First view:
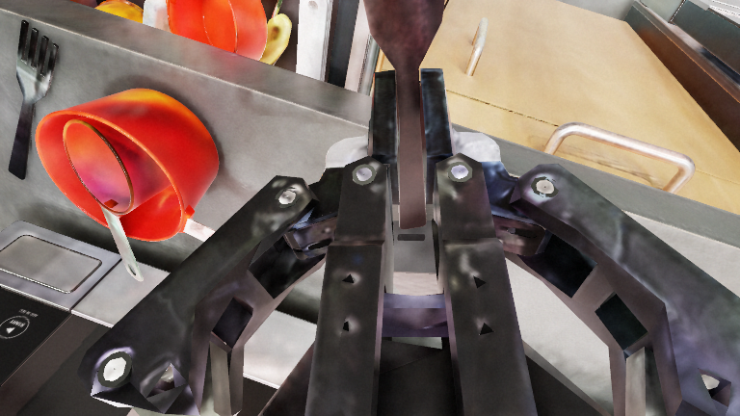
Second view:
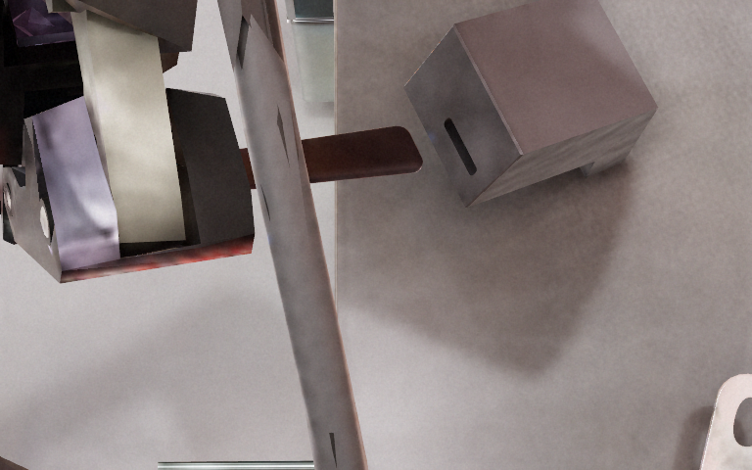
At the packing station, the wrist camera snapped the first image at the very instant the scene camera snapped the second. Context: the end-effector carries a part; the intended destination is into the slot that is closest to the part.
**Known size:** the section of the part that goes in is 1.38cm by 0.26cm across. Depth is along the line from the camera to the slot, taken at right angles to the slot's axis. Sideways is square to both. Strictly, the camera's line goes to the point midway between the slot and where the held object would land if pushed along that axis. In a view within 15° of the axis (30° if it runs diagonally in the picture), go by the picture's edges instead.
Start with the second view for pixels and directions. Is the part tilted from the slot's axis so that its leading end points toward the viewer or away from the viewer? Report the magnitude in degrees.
6 degrees toward
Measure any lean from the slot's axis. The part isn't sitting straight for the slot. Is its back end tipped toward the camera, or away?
Away
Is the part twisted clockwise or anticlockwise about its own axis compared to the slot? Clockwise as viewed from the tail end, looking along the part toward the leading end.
Anticlockwise
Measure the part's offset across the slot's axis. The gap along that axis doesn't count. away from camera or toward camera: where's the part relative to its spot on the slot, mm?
away from camera, 1.6 mm
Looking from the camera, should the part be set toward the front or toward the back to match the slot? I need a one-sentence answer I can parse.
It should be set toward the front.
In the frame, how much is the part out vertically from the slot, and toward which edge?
3.0 mm, toward the top edge
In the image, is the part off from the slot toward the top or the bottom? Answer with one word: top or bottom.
top
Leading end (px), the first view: (412, 226)
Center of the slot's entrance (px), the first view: (411, 237)
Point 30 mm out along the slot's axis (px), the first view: (397, 209)
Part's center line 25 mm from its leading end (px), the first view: (411, 199)
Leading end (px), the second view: (415, 147)
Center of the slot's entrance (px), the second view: (460, 146)
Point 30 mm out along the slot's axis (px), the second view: (356, 180)
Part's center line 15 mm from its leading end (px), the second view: (357, 155)
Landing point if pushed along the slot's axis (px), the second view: (452, 135)
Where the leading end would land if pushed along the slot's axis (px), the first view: (417, 236)
